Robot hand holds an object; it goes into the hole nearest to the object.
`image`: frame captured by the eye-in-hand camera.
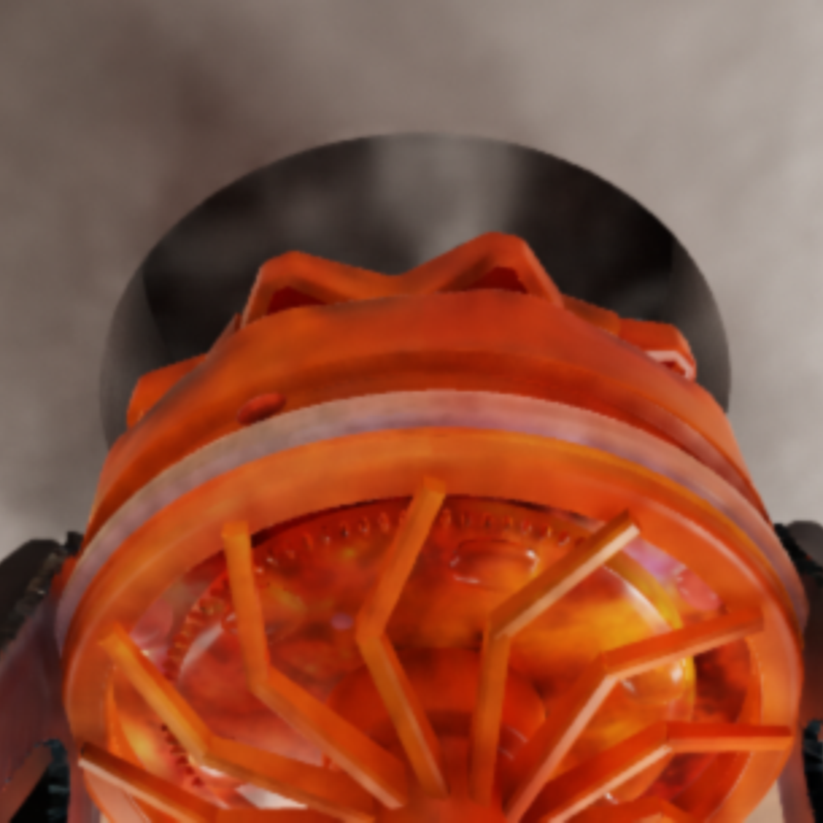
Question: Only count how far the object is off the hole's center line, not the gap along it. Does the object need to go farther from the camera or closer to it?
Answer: Closer to the camera, by 3.8 mm.
